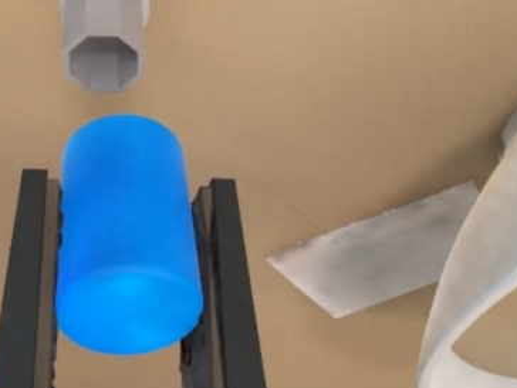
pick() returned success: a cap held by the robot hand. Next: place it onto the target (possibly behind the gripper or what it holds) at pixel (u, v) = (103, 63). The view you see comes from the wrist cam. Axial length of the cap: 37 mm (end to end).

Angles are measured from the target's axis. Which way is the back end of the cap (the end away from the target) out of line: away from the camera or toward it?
Toward it
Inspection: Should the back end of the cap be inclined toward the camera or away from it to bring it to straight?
The back end should be inclined 6° away from the camera.
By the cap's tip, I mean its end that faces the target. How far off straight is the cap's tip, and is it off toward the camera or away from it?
6°, away from the camera
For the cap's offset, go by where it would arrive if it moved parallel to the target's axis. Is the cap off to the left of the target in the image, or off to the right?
It's off to the right.
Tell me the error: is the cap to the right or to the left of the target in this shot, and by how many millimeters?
To the right, 4.0 millimeters
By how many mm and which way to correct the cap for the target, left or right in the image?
4.0 mm left
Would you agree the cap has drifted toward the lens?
No
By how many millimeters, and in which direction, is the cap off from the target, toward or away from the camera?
3.3 mm away from the camera
